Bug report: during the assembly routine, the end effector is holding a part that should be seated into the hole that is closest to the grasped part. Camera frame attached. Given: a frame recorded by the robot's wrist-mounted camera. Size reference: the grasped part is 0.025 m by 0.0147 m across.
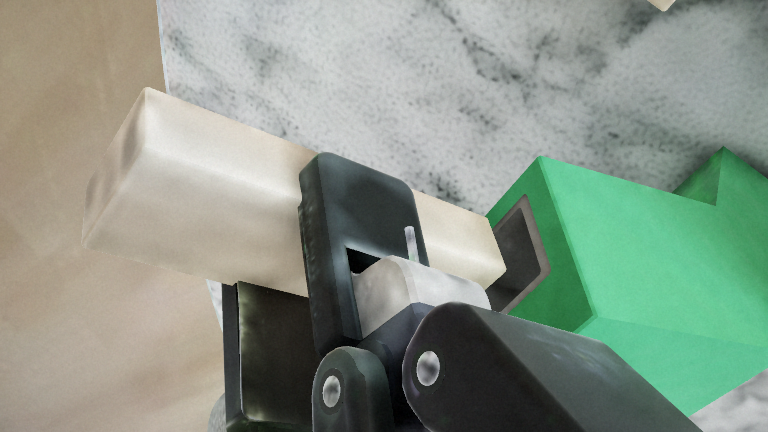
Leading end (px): (460, 278)
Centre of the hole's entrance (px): (494, 275)
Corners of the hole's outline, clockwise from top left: (520, 205), (541, 272), (468, 342), (453, 278)
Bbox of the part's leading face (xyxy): [417, 216, 509, 338]
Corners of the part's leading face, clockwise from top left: (417, 284), (488, 216), (509, 271), (431, 338)
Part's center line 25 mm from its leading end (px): (365, 248)
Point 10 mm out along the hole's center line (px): (455, 267)
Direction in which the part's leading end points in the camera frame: [0.79, 0.28, 0.54]
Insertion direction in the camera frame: [0.88, 0.20, 0.43]
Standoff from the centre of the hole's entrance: 8.0 mm
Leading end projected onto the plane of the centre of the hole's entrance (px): (491, 284)
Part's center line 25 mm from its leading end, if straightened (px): (354, 258)
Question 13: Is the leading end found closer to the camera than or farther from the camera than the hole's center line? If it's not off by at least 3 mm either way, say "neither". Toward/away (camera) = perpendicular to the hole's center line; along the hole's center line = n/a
neither
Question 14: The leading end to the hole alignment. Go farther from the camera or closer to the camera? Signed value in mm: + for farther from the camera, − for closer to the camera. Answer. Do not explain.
-0.6
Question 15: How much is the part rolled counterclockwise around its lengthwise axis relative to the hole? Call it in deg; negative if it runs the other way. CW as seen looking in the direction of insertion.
+4
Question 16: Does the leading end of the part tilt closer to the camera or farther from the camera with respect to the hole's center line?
Farther
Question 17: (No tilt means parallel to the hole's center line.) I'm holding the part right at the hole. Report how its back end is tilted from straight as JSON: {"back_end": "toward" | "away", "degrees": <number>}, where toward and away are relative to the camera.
{"back_end": "toward", "degrees": 8}
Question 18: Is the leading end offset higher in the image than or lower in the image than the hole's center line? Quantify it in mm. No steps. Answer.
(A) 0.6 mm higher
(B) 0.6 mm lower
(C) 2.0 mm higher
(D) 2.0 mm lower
D
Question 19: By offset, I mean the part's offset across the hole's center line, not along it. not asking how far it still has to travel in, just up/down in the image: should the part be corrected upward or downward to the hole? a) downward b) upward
b
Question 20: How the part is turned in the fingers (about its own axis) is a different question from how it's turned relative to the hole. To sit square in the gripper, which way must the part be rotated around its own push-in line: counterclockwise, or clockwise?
It must be rotated clockwise, by 5 degrees.
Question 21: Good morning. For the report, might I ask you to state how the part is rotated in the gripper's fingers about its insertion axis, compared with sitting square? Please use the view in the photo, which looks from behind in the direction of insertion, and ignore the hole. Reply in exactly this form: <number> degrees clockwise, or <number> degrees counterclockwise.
5 degrees counterclockwise
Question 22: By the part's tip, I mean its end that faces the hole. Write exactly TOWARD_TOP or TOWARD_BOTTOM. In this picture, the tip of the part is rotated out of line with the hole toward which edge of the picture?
TOWARD_BOTTOM
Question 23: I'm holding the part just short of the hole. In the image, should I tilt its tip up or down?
Up
